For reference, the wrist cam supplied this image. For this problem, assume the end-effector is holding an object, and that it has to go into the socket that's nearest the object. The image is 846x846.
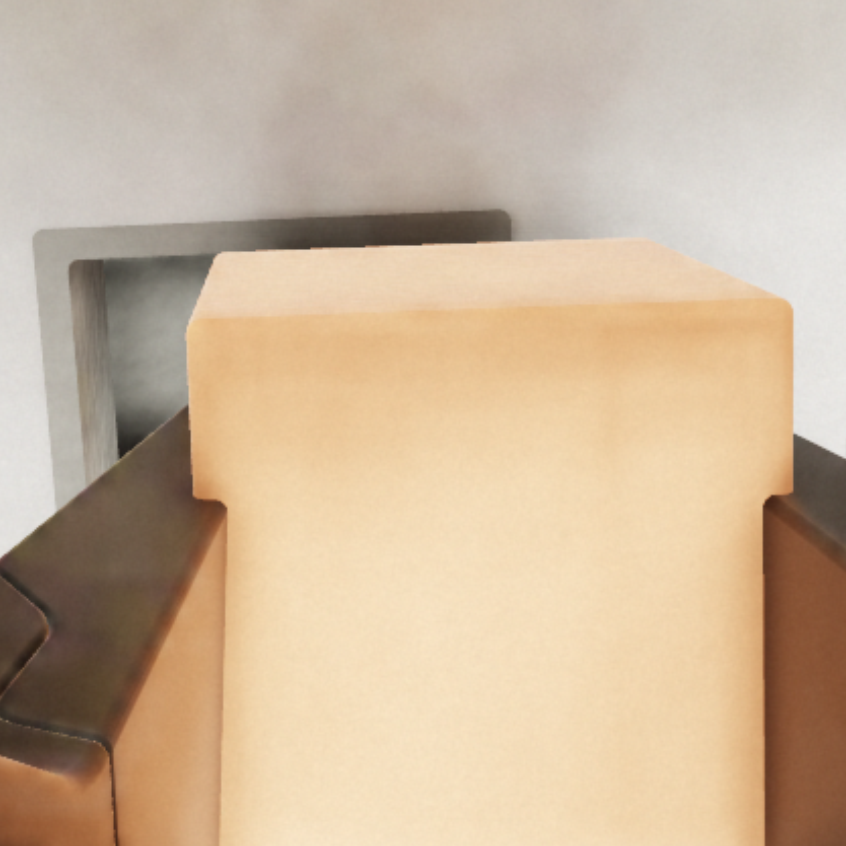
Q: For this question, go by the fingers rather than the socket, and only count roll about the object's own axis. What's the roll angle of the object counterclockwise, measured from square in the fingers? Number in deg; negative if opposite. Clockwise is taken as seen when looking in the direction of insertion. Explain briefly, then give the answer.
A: Across its leading end, its midline runs from (222, 464) to (653, 447)
Square in the fingers, that would run from (222, 458) to (653, 454)
So it's rolled about 2° counterclockwise
Answer: +2

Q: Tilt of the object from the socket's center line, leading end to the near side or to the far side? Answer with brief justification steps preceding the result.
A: Leading end at (438, 456)
30 mm back along its center line: (487, 576)
If it were straight, that would be at (479, 628)
The difference has a component of 49.6 px to the near side
At about 14.86 px/mm, that's 49.6 / 14.86 = 3.3 mm
Its tail end leans asin(3.3 / 30) = 6° that way, so its leading end points to the far side
Answer: far side

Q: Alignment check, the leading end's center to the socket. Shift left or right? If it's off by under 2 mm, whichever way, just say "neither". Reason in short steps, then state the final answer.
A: Leading end at (438, 456), socket at (283, 445)
Gap along the axis ≈ 11.6 mm
Pushed straight in, it lands at (427, 409)
Its miss has a component of 146.8 px right
Scale that way ≈ 11.2 px/mm
Offset = 146.8 / 11.2 = 13.1 mm
Answer: left

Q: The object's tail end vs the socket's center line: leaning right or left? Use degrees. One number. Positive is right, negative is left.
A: +1

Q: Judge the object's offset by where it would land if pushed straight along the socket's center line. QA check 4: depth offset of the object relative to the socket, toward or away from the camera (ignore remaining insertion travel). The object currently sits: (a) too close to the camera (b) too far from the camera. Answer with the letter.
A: a

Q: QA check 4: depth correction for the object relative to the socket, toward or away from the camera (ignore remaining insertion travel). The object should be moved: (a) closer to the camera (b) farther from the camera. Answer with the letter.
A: b

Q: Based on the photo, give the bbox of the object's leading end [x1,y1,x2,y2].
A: [213, 235, 655, 670]

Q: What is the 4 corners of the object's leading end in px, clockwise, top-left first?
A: (213, 251), (651, 235), (655, 652), (231, 670)

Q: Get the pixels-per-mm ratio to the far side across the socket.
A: 10.6

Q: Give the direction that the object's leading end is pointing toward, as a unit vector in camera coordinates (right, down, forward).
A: [-0.02, -0.12, 0.99]
